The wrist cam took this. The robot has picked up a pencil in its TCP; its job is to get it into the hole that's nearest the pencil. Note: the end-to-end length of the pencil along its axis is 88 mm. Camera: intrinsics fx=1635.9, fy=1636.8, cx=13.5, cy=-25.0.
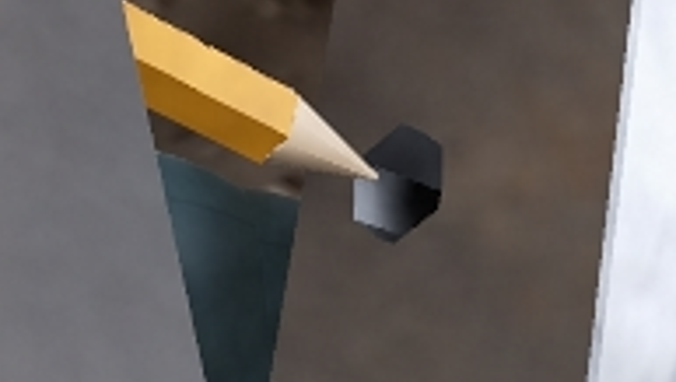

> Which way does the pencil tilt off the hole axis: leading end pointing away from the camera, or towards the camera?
Towards
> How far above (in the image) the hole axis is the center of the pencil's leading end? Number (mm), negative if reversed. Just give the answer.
-0.3
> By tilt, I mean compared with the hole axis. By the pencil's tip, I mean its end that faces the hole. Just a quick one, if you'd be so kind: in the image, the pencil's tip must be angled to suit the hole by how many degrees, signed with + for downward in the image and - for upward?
-6°
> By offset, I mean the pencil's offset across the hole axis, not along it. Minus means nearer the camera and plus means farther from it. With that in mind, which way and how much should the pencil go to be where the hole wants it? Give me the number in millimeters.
+1.6 mm
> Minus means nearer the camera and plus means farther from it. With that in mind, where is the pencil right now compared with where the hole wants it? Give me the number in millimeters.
-1.6 mm
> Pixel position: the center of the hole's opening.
(397, 183)
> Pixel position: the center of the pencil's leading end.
(375, 177)
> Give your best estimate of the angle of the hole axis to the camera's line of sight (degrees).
45°
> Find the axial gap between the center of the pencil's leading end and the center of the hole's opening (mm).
4.2 mm
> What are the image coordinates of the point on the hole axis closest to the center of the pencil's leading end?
(364, 170)
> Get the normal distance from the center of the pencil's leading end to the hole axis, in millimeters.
1.6 mm
